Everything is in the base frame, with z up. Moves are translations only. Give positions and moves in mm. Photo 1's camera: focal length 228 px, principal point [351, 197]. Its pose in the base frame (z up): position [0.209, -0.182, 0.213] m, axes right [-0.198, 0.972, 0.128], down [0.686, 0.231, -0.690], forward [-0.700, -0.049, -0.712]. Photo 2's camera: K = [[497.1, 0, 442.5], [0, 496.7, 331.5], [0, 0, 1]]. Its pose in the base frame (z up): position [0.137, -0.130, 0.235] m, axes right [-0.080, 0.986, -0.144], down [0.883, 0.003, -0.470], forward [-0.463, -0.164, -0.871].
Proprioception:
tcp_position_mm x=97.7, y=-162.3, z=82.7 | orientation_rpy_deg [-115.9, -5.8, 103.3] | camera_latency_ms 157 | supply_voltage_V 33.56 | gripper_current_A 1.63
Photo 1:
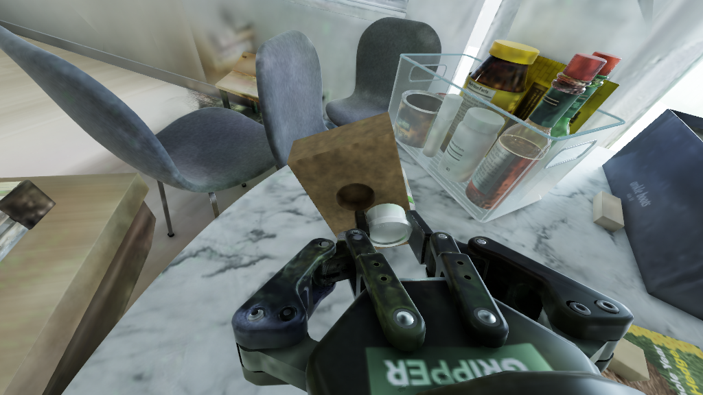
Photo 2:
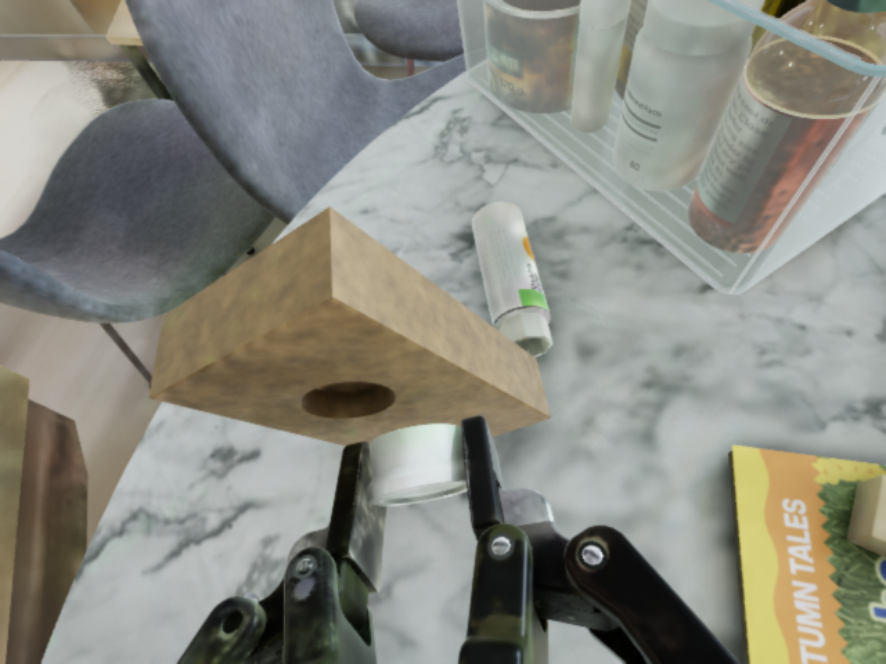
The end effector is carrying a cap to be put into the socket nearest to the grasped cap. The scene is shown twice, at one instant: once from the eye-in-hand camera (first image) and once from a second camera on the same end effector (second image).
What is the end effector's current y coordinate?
-162.3
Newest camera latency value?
157 ms
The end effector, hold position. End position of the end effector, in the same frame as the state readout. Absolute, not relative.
x=97.7, y=-162.3, z=82.7
